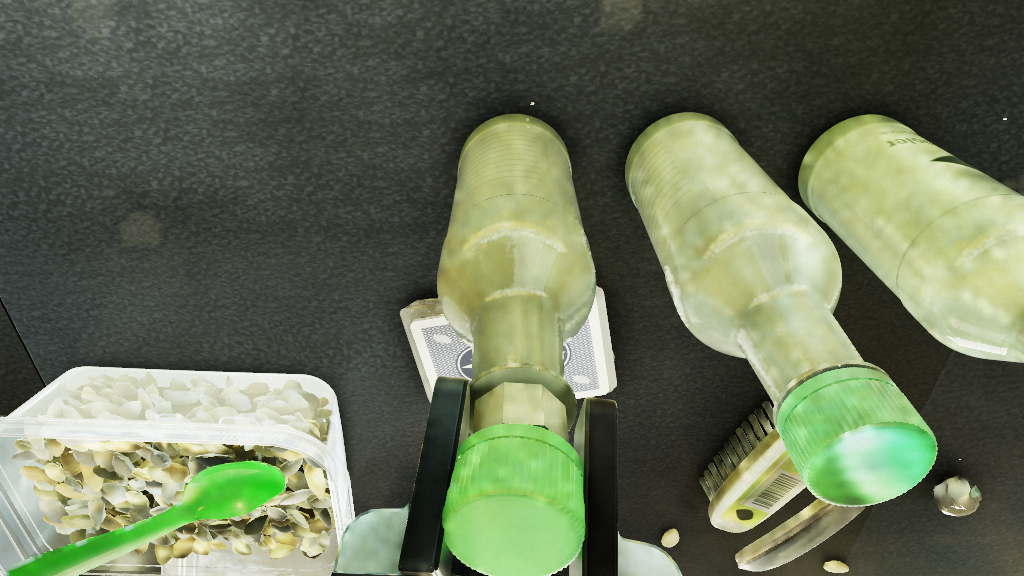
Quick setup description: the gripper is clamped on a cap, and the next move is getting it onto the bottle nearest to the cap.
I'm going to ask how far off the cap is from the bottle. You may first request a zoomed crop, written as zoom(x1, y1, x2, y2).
zoom(400, 386, 590, 576)
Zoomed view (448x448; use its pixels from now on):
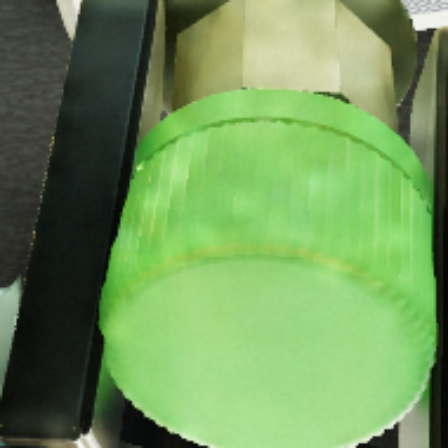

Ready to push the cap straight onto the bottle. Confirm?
No. Swing the cap's rear end 5° right, pivoting on its leading end. Then guide it straight on.

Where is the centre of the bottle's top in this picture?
x=280, y=172

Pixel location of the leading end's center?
x=278, y=201

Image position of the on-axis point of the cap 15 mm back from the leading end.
x=264, y=352

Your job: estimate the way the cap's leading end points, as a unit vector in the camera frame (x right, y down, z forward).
[0.08, -0.51, 0.86]

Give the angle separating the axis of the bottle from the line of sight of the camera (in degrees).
48°

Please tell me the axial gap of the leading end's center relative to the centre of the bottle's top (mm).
3.3 mm

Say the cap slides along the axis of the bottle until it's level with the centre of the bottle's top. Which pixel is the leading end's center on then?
x=277, y=171

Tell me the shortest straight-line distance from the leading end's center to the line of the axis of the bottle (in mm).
0.3 mm
